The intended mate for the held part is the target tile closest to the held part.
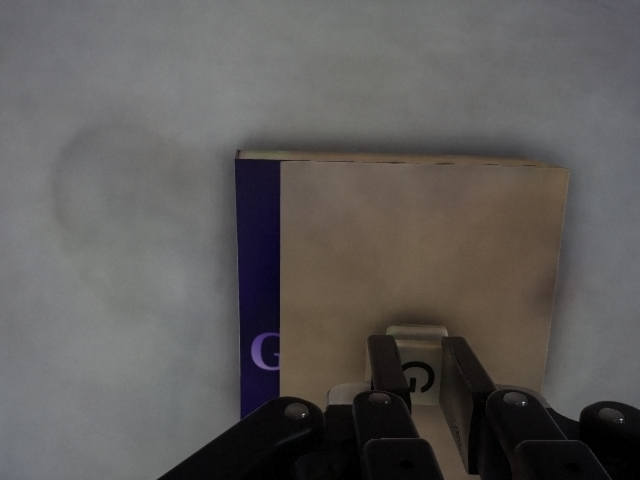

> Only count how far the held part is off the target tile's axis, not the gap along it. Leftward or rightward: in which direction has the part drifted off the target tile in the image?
Leftward
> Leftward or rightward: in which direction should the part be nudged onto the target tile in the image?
Rightward
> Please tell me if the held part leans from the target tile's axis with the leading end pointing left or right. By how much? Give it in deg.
3.1° left
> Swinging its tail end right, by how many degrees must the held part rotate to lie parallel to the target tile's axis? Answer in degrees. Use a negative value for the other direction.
-3.1
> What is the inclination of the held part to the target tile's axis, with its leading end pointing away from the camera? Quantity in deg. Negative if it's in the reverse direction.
-1.6
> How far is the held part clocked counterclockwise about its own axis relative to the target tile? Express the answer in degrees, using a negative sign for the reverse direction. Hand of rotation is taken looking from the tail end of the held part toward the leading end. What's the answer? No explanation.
-0.2
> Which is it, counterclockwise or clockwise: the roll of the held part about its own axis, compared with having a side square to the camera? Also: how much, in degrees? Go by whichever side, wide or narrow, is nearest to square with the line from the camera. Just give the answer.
19.8° clockwise
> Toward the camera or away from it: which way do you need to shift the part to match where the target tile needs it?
Away
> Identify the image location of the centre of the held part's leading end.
[410, 368]
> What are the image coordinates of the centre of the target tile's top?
[416, 360]
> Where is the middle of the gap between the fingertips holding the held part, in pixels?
[412, 367]
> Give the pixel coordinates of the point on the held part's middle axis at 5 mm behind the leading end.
[413, 376]
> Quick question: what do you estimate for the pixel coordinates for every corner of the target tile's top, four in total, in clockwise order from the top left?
[387, 331], [449, 334], [444, 389], [384, 386]
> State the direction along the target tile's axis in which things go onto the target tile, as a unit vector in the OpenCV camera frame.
[0.06, -0.25, 0.97]
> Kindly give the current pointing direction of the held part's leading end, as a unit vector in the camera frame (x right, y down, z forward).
[0.00, -0.26, 0.97]
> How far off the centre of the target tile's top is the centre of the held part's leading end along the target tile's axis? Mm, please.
8 mm
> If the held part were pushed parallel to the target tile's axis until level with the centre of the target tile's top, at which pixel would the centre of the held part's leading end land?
[408, 357]
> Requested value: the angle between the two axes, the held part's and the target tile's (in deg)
3.4
